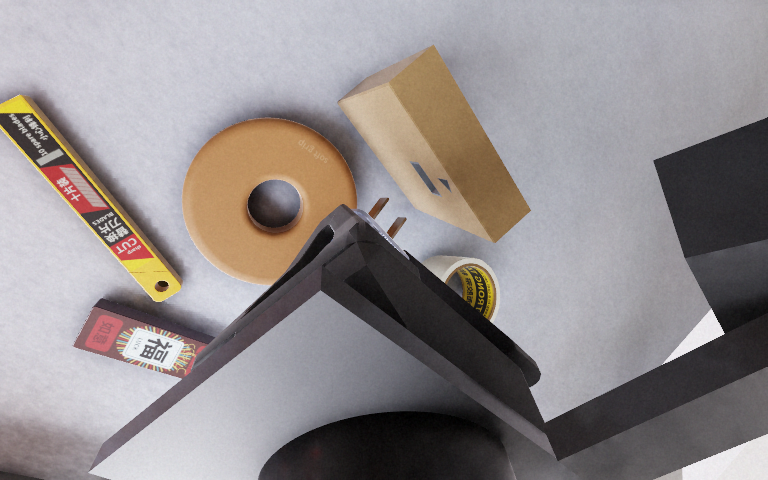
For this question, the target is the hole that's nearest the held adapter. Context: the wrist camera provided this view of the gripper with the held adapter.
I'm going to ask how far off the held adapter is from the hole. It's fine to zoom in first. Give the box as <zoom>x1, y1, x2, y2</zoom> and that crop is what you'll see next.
<zoom>360, 130, 480, 250</zoom>
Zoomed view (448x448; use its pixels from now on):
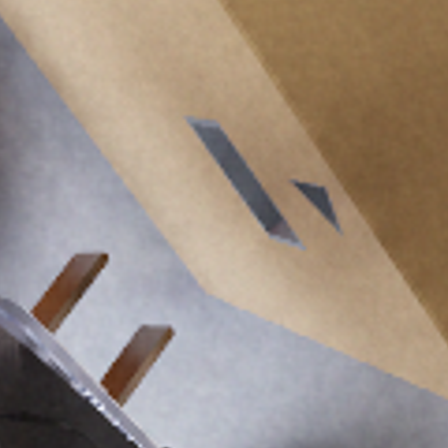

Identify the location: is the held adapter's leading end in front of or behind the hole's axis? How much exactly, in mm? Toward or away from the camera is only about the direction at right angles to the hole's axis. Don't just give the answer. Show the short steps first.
Leading end at [126, 291], hole at [244, 183]
Gap along the axis ≈ 19.7 mm
Pushed straight in, it lands at [248, 185]
Its miss has a component of 0.9 px toward the viewer
Scale that way ≈ 2.2 px/mm
Offset = 0.9 / 2.2 = 0.4 mm
Final answer: in front, 0.4 mm

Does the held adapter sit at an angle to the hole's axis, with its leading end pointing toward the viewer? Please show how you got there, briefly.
If it were straight, the held adapter would be seen about 81° from end-on
It's seen about 67° from end-on
Its back end leans 81 - 67 = 14° toward the viewer, so its leading end points away from the viewer
Final answer: no

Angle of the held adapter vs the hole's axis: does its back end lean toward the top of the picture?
no

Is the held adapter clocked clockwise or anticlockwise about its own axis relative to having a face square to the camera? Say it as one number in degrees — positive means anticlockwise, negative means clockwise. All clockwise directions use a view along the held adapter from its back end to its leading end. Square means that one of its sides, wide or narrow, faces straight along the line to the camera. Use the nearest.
-28
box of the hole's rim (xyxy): [189, 123, 300, 243]
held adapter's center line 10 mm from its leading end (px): [80, 355]
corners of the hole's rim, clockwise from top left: [189, 123], [220, 128], [300, 243], [267, 233]
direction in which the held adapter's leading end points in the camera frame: [0.56, -0.77, 0.32]
